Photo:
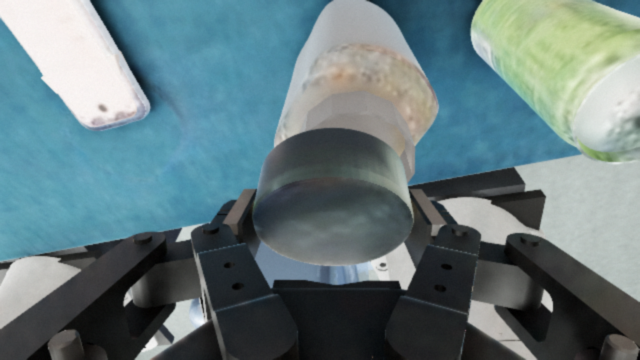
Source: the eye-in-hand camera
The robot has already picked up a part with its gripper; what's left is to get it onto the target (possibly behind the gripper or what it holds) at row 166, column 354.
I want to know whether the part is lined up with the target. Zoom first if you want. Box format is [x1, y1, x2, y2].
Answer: [210, 0, 500, 290]
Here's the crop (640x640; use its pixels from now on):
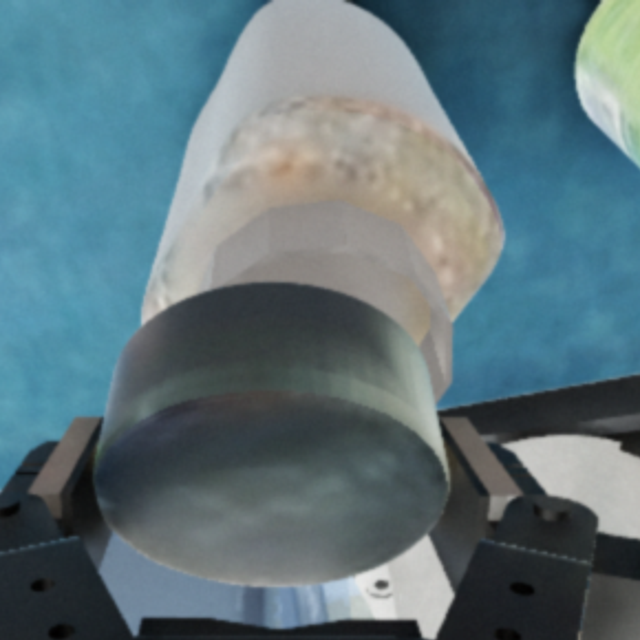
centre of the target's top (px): (319, 367)
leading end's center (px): (270, 400)
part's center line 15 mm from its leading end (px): (270, 463)
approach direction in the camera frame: [0.03, -0.60, 0.80]
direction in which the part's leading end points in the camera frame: [0.02, -0.76, 0.65]
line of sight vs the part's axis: 49°
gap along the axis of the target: 1.2 cm
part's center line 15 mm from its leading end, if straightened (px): (269, 451)
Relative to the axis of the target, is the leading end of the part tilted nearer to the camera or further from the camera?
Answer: nearer
